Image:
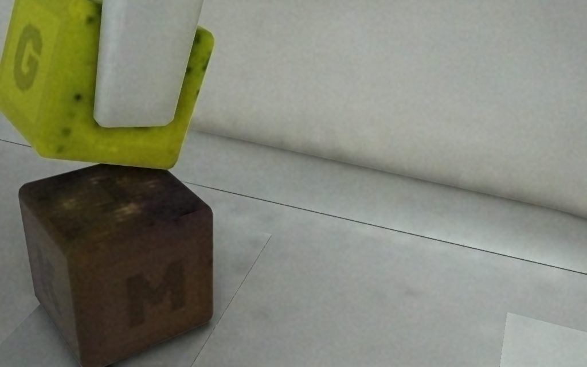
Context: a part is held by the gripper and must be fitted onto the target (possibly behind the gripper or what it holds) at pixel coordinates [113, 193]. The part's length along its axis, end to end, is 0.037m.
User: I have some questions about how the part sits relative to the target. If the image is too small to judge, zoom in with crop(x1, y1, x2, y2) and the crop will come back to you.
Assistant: crop(0, 40, 310, 350)
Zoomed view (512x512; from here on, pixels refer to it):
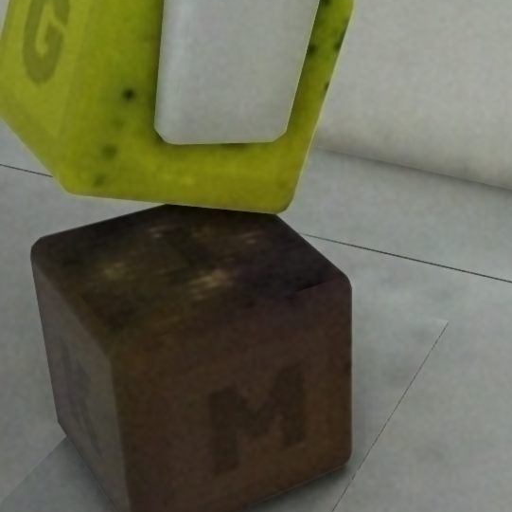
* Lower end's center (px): [136, 163]
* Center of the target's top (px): [187, 254]
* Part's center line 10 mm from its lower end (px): [153, 102]
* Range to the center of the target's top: 17.5 cm
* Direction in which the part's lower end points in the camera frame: [-0.33, 0.90, 0.27]
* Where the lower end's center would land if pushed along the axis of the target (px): [141, 209]
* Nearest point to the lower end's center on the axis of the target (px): [183, 206]
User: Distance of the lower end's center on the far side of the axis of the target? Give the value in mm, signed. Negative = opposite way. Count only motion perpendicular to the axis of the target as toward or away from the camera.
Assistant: 15.2
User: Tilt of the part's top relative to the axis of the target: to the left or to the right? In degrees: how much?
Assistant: Right, 19 degrees
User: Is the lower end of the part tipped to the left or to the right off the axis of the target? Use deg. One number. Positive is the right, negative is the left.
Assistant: -19
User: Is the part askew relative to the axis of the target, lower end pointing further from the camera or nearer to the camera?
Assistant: Nearer
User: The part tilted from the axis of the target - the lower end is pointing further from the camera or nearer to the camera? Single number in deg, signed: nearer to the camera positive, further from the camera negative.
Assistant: 8
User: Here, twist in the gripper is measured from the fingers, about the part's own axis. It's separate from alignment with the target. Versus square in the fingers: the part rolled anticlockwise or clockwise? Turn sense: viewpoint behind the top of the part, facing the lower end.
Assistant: Anticlockwise
